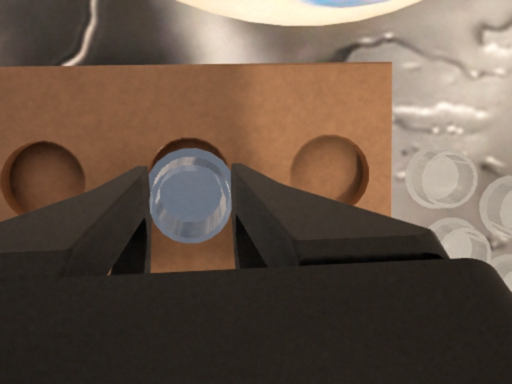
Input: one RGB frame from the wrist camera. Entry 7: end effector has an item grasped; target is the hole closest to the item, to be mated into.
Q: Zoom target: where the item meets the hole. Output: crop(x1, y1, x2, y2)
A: crop(110, 90, 290, 270)
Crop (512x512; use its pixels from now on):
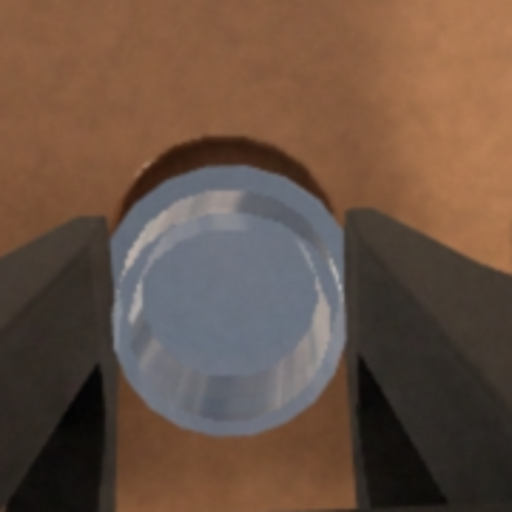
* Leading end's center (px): (230, 287)
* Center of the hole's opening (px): (224, 251)
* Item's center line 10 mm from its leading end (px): (230, 316)
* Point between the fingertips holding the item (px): (228, 279)
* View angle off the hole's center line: 5°
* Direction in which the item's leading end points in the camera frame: [-0.10, -0.25, 0.96]
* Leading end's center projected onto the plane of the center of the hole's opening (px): (239, 258)
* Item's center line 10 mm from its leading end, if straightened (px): (226, 300)

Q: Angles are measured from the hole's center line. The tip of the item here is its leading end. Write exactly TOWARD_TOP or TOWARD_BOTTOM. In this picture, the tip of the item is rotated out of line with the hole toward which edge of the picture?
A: TOWARD_TOP

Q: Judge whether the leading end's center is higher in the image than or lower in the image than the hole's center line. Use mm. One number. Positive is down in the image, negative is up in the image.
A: 0.7

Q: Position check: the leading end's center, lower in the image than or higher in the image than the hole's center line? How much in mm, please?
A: Lower, 0.7 mm

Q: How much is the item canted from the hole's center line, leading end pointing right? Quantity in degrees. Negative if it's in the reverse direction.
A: -2

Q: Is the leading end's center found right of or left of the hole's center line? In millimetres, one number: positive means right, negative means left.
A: 1.6
